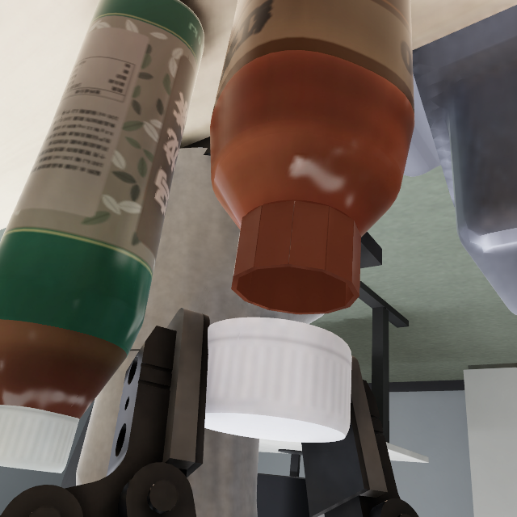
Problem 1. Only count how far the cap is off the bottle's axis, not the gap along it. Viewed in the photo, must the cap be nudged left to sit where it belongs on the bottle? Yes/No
No
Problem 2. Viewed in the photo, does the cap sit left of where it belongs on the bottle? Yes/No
Yes
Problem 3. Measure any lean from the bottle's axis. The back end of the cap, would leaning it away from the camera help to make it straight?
Yes
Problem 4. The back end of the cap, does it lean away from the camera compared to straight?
No
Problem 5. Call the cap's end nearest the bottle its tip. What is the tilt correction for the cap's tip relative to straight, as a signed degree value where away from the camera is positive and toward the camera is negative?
-2°
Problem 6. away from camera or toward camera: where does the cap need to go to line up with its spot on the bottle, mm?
toward camera, 3.9 mm
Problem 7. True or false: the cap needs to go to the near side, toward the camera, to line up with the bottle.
True
